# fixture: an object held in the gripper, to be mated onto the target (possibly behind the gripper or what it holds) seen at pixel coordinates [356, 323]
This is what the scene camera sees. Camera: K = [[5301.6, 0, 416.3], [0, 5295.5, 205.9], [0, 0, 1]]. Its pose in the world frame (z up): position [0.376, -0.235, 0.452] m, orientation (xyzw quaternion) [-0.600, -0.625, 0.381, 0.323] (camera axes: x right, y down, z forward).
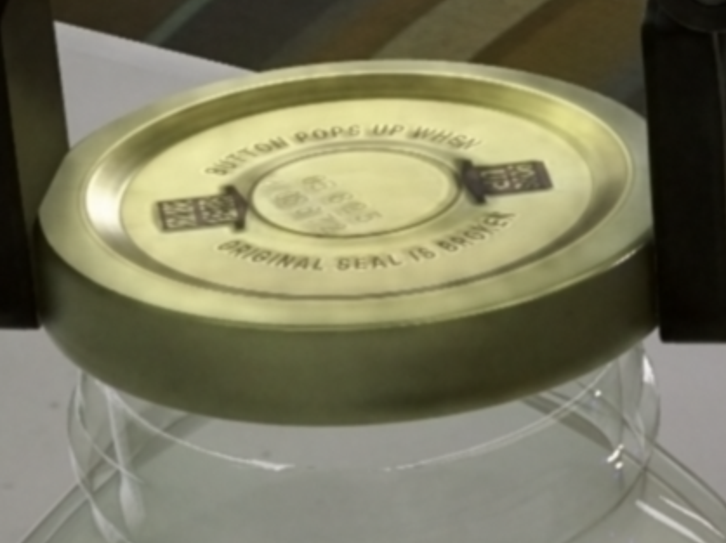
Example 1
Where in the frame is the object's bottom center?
(362, 281)
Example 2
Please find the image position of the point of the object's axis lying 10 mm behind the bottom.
(356, 191)
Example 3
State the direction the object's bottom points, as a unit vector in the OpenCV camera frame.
[0.06, 0.91, 0.42]
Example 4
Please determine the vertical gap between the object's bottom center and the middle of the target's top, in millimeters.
5
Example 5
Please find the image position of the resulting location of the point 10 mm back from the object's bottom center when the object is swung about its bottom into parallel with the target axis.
(356, 196)
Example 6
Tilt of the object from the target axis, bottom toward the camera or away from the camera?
Toward
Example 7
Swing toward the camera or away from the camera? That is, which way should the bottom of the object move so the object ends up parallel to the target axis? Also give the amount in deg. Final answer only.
5° away
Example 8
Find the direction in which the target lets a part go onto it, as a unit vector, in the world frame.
[0.00, 0.00, -1.00]
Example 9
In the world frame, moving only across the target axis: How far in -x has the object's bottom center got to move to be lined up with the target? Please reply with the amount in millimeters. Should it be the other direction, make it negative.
0
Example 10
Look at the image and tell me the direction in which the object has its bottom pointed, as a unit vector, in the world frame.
[0.09, 0.01, -1.00]
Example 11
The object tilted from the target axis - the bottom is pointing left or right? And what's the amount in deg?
0°
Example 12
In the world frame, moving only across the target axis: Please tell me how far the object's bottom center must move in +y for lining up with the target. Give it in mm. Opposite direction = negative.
-1
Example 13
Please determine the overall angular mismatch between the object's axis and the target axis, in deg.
5
